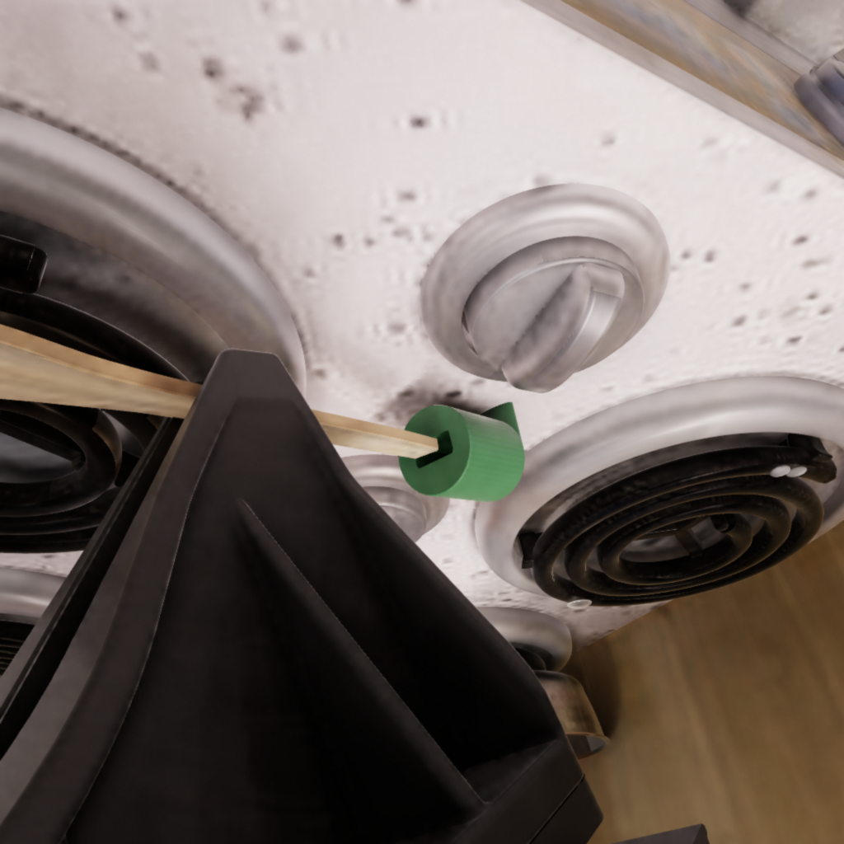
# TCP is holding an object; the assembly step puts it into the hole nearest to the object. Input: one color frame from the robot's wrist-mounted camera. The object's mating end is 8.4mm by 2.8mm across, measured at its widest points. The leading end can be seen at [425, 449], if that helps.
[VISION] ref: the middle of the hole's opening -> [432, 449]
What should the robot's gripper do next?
Twist the object 5° anticlockwise, as seen from its rear end. Then push it straight in.
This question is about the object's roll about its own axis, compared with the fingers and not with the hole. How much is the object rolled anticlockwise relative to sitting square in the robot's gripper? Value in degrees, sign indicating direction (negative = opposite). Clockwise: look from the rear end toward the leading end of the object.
-12
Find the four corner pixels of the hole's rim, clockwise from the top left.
[412, 447], [448, 429], [454, 452], [417, 469]
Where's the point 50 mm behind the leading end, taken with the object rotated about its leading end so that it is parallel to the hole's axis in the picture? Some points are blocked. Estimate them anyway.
[248, 415]
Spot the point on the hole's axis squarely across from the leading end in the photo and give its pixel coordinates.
[424, 448]
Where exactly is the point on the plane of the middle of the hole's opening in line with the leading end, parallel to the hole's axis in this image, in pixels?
[433, 450]
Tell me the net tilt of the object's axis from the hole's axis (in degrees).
0°
